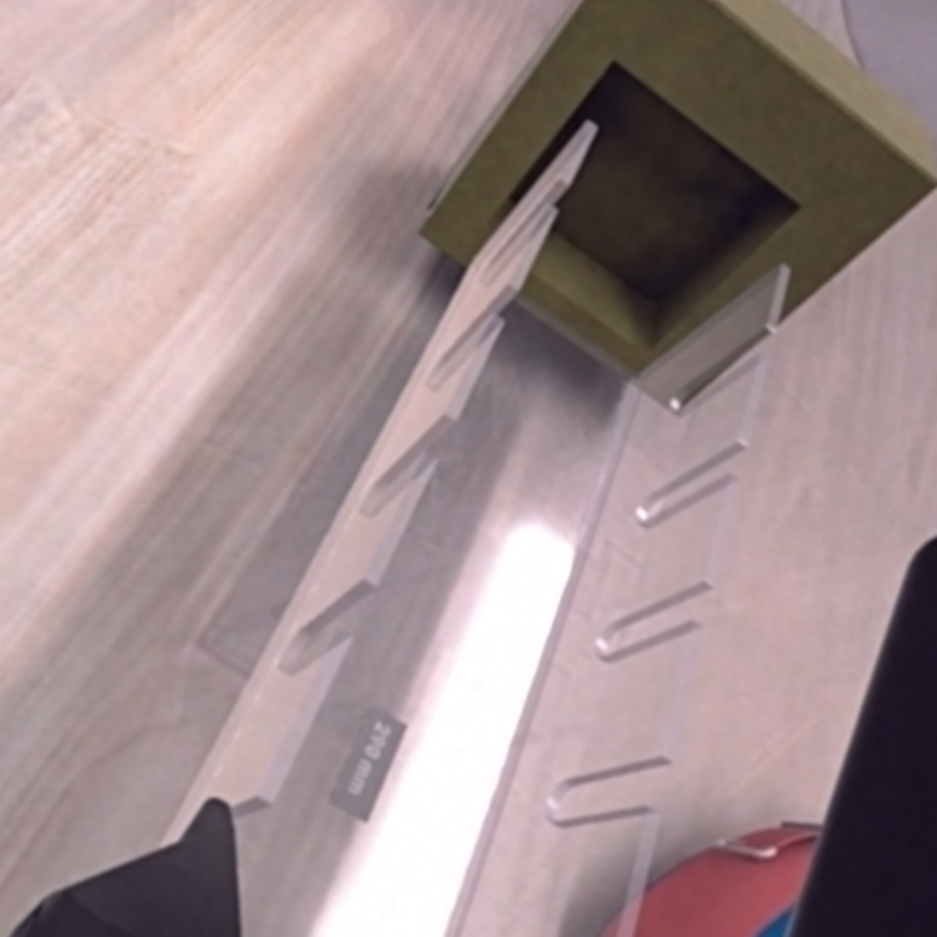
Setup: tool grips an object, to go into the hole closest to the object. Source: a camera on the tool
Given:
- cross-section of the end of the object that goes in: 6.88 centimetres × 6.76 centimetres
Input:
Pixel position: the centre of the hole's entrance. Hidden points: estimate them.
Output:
(631, 221)
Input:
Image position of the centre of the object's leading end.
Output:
(618, 266)
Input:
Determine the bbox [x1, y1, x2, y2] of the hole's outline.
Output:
[478, 59, 802, 354]
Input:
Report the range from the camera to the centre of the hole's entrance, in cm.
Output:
30.8 cm
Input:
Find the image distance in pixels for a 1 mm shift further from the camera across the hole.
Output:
3.0
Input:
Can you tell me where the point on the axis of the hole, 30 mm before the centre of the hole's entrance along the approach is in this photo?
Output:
(619, 270)
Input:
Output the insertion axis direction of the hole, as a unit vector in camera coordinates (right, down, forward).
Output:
[0.24, -0.62, 0.74]
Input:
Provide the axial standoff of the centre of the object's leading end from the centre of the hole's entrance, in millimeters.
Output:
23.3
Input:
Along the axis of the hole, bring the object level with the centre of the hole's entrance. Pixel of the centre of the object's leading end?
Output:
(627, 228)
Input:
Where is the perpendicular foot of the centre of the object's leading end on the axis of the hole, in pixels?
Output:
(622, 259)
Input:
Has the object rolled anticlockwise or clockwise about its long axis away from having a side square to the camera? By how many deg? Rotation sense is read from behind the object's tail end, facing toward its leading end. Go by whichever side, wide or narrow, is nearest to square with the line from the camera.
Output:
19° clockwise
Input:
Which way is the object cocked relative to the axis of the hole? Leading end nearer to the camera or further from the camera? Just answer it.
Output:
Nearer
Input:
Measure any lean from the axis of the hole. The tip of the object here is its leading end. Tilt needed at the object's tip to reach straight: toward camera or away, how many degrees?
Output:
Away, 12°
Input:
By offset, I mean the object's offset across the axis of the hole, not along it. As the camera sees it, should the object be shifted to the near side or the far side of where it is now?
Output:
the near side
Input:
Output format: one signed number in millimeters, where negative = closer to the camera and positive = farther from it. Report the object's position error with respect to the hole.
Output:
2.7
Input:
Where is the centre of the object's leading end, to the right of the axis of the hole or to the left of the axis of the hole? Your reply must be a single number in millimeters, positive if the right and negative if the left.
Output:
-0.7
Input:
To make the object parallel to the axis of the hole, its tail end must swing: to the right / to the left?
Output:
Right
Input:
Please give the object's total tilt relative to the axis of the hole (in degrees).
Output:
13
